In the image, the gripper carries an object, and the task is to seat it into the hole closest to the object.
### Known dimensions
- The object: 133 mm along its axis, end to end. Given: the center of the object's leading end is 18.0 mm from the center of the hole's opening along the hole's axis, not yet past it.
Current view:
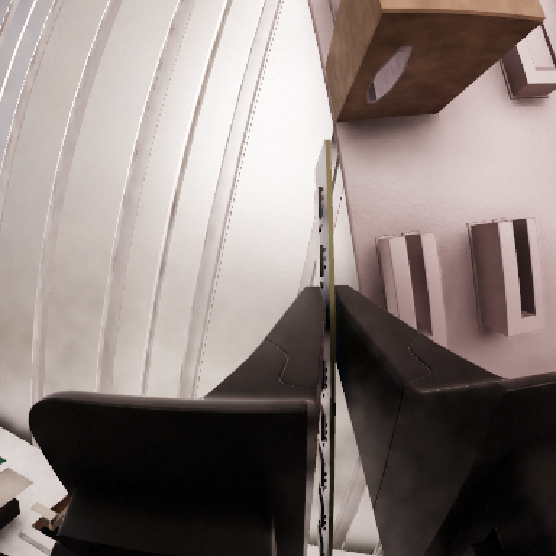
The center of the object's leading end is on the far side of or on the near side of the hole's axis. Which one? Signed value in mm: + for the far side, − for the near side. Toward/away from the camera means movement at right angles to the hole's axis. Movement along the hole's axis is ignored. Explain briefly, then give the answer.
Leading end at (321, 155), hole at (386, 79)
Gap along the axis ≈ 18.0 mm
Pushed straight in, it lands at (311, 96)
Its miss has a component of 3.8 px to the far side
Scale that way ≈ 1.28 px/mm
Offset = 3.8 / 1.28 = 3.0 mm
Answer: 3.0
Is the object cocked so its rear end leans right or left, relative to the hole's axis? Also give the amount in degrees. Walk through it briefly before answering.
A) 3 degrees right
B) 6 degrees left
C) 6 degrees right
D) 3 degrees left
Leading end at (321, 155)
50 mm back along its center line: (325, 339)
If it were straight, that would be at (347, 335)
The difference has a component of 20.1 px left
At about 3.62 px/mm, that's 20.1 / 3.62 = 5.6 mm
Its rear end leans asin(5.6 / 50) = 6° that way, so its leading end points right
Answer: B
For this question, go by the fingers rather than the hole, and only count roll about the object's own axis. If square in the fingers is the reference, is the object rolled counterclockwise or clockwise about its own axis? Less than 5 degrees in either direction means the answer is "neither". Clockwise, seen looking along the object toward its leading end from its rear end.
neither
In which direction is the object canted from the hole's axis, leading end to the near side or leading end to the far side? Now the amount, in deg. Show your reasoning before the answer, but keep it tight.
If it were straight, the object would be seen about 78° from end-on
It's seen about 74° from end-on
Its rear end leans 78 - 74 = 4° to the near side, so its leading end points to the far side
Answer: far side, 4 degrees
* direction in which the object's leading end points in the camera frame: [-0.02, -1.00, 0.03]
